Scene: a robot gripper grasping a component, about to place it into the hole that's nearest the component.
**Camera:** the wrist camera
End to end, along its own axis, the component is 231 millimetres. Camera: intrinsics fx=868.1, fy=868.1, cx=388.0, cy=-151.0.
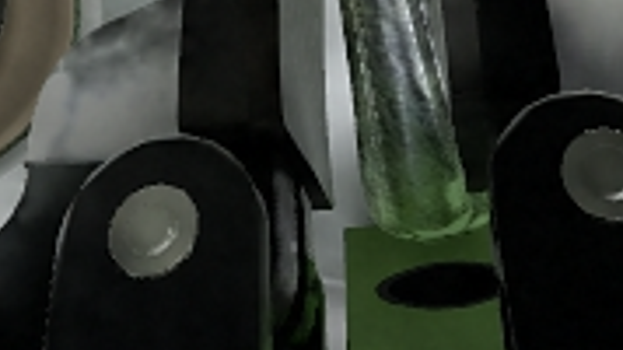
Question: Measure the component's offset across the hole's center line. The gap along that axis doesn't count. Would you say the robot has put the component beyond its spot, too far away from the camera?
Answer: Yes
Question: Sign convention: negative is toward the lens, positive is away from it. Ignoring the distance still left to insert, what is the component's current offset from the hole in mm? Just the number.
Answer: 3.1
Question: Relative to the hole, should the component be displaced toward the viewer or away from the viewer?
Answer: Toward the viewer
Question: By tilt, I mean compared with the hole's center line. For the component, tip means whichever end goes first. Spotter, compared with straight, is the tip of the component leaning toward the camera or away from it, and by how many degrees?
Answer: Toward the camera, 3°
